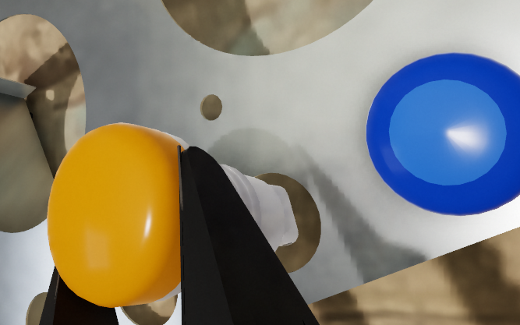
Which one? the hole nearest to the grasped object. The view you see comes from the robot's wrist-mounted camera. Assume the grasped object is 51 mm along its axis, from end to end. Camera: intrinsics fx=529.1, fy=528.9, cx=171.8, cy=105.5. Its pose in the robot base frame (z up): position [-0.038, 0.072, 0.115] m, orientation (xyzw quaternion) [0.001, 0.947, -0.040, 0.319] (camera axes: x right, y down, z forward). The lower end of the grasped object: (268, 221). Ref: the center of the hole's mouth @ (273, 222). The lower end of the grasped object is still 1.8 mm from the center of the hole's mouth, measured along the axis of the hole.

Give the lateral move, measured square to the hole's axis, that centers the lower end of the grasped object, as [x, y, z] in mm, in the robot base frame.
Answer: [-0.3, 0.4, 0.0]
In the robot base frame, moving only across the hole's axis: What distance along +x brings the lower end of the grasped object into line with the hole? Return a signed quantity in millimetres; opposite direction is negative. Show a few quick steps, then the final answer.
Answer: Move toward the bottom of the picture ≈ 0.4 mm, along [-0.29, 0.96, 0.00]
Move to the far side ≈ -0.2 mm, along [0.96, 0.29, 0.00]
x: 0.4 × -0.29 + -0.2 × 0.96 = -0.3 mm
=> -0.3
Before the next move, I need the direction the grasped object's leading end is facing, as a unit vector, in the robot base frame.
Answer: [-0.07, 0.12, -0.99]
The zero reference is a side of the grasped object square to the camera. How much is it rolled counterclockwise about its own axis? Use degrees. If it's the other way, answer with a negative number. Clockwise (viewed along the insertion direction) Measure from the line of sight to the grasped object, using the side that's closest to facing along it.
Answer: 19
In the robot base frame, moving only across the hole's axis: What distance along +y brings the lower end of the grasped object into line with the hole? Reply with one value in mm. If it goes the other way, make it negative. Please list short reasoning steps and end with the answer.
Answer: Move toward the bottom of the picture ≈ 0.4 mm, along [-0.29, 0.96, 0.00]
Move to the far side ≈ -0.2 mm, along [0.96, 0.29, 0.00]
y: 0.4 × 0.96 + -0.2 × 0.29 = 0.3 mm
=> 0.3
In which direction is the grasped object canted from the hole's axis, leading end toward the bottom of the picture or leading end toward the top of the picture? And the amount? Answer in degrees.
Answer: Down, 8°
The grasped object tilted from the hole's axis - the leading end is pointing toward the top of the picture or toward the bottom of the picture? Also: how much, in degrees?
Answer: Down, 8°
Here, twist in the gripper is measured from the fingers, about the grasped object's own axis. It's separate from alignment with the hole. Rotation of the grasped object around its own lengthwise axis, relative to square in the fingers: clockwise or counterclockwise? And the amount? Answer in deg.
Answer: Clockwise, 11°
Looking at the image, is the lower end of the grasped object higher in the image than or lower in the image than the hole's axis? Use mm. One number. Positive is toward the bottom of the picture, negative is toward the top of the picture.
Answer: -0.4
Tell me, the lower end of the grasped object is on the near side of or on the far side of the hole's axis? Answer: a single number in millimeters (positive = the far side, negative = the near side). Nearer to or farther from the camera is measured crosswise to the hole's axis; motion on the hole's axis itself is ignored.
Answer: 0.2
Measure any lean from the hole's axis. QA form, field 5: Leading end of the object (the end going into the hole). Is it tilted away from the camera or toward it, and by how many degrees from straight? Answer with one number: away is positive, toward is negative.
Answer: -2°
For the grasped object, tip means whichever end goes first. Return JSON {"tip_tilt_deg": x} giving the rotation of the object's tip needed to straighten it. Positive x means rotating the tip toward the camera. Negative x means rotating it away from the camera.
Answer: {"tip_tilt_deg": -2}
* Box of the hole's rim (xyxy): [230, 172, 321, 274]
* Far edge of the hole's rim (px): (231, 231)
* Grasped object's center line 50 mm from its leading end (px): (90, 210)
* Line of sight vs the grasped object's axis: 31°
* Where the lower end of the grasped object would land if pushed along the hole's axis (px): (272, 221)
